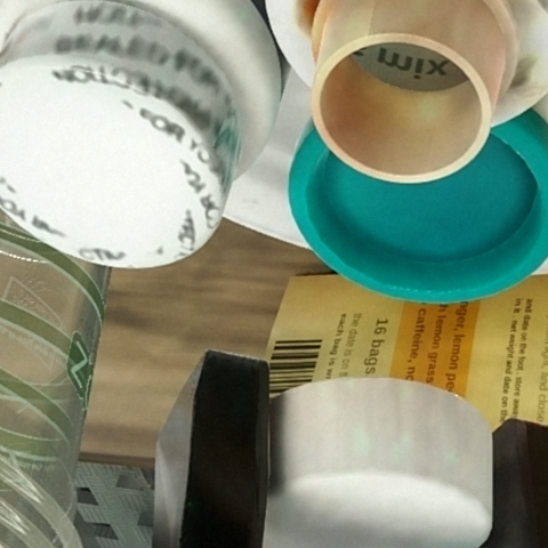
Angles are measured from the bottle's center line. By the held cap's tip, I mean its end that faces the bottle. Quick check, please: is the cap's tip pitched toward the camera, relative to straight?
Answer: Yes

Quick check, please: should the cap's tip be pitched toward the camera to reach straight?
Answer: No

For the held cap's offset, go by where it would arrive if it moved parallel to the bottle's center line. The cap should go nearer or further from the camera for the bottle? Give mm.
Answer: Nearer, 14 mm.

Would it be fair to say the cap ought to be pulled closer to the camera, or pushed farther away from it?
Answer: pulled

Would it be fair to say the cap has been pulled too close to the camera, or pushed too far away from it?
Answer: pushed

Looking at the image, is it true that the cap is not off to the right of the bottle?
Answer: No

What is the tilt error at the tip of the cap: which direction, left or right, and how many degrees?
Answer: Left, 10°
